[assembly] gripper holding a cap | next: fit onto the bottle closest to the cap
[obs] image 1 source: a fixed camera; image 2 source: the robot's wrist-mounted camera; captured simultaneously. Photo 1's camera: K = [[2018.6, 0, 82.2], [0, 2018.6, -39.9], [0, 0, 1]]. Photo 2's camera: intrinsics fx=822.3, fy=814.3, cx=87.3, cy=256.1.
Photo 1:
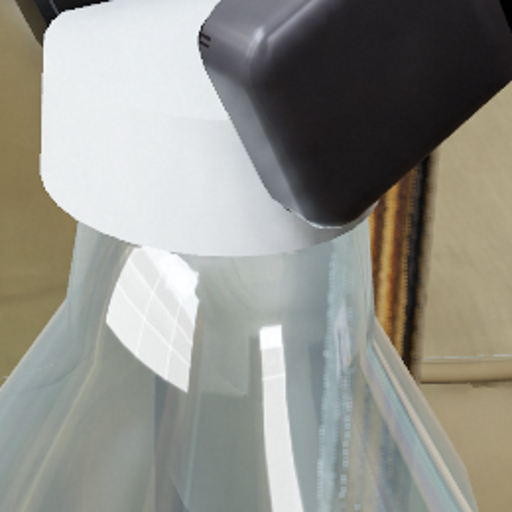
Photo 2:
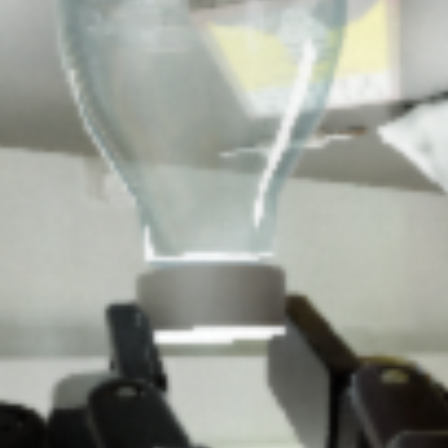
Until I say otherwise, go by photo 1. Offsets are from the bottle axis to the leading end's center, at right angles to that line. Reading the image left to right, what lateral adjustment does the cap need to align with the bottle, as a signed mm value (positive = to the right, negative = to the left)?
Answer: +1.4 mm

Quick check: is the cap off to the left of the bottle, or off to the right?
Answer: It's off to the left.
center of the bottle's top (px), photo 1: (224, 197)
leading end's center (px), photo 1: (210, 173)
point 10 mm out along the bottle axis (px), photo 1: (229, 93)
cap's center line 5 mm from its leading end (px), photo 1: (213, 121)
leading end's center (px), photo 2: (208, 276)
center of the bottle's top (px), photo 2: (209, 260)
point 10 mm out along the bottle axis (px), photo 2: (212, 310)
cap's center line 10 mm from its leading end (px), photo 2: (211, 325)
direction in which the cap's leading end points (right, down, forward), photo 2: [-0.03, -0.98, 0.18]
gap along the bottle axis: 2.8 mm
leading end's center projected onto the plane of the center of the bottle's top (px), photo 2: (208, 262)
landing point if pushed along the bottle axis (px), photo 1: (208, 202)
